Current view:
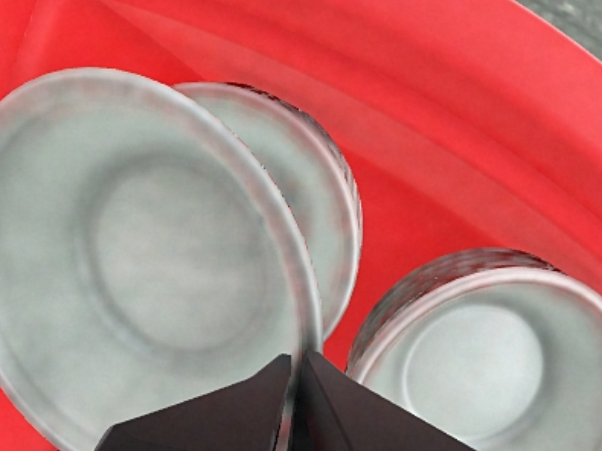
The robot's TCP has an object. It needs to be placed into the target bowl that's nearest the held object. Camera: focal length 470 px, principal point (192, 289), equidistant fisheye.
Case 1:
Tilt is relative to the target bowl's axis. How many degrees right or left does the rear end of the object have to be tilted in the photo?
7.7° right.
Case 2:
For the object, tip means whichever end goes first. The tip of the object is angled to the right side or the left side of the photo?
It is angled to the right side.
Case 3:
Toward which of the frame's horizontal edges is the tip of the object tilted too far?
Toward the top edge
